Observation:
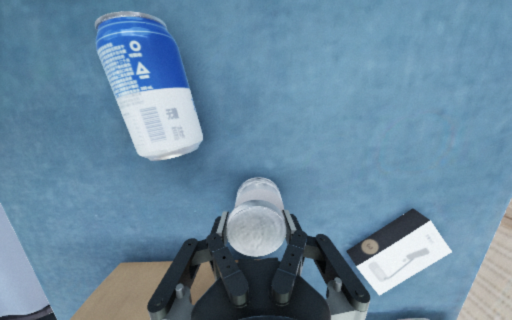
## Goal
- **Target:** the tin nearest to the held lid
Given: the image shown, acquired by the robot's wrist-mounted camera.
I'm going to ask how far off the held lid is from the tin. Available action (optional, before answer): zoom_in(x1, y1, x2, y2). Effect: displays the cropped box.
zoom_in(200, 170, 300, 270)
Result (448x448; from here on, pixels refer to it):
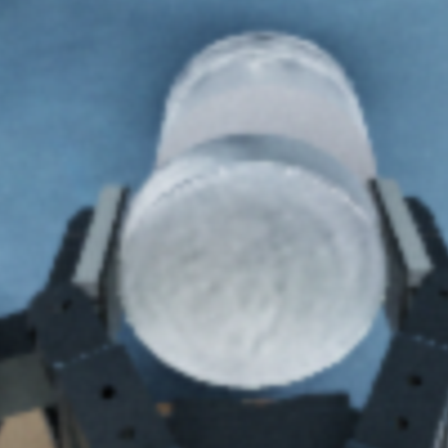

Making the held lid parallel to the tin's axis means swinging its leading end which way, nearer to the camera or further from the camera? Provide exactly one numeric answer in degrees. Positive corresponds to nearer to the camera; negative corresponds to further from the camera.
0

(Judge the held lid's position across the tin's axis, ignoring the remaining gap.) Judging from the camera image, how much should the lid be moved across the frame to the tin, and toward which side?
4 mm toward the right

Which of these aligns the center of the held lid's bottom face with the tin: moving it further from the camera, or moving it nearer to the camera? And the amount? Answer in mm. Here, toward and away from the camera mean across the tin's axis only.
4 mm nearer
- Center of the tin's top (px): [265, 186]
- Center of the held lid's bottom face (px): [251, 247]
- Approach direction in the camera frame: [-0.01, -0.29, 0.96]
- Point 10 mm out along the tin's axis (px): [266, 209]
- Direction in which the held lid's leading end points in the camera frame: [-0.03, -0.29, 0.96]
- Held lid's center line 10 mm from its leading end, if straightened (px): [252, 275]
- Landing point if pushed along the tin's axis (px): [250, 199]
